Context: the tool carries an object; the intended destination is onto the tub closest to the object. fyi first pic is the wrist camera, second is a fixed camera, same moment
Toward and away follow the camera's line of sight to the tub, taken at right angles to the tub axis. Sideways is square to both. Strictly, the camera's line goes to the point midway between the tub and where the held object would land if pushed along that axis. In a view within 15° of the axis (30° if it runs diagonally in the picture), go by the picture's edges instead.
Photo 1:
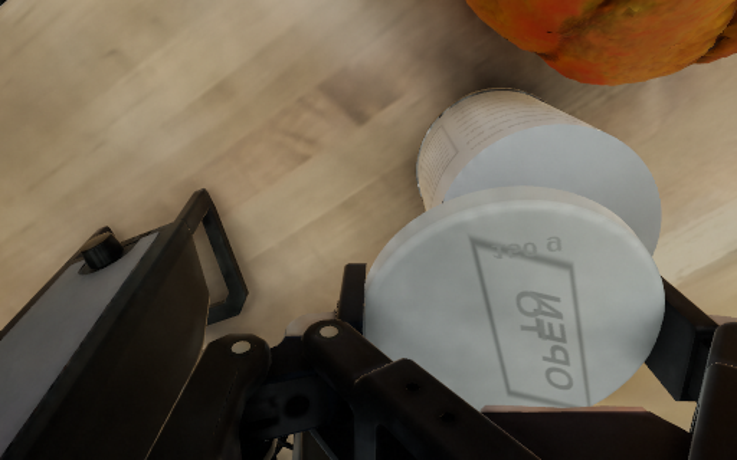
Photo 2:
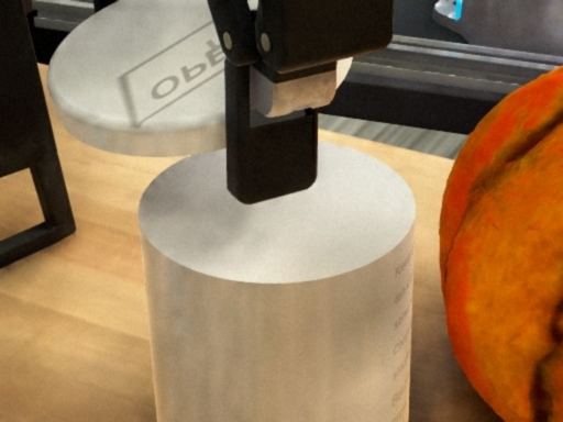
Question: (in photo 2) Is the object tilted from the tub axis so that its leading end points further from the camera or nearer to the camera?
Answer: further
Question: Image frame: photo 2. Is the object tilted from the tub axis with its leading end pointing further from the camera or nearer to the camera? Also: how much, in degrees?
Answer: 3.6° further
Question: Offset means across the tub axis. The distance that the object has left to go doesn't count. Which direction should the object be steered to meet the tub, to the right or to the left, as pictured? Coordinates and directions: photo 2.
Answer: It should be steered to the right.
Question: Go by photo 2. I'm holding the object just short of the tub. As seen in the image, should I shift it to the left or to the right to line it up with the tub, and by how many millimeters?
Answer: To the right, 18.0 mm
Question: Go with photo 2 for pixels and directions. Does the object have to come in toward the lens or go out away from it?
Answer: in
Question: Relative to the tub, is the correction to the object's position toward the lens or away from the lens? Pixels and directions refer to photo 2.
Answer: Toward the lens
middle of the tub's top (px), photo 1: (546, 235)
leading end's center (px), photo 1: (502, 312)
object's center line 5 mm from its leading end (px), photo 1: (506, 324)
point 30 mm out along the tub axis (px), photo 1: (578, 276)
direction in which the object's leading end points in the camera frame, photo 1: [0.03, -0.51, 0.86]
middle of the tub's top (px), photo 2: (276, 204)
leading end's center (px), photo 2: (202, 71)
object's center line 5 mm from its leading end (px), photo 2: (198, 54)
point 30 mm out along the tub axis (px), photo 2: (273, 103)
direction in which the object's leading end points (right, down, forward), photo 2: [0.16, 0.80, 0.58]
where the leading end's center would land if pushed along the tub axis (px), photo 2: (208, 179)
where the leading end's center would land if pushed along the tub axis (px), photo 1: (481, 262)
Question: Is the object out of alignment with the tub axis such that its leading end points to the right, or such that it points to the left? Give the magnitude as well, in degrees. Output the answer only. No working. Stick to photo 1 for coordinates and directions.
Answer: 5.3° right
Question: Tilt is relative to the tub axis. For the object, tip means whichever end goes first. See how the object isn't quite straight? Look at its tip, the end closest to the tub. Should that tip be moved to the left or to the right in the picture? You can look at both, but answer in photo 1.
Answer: Left
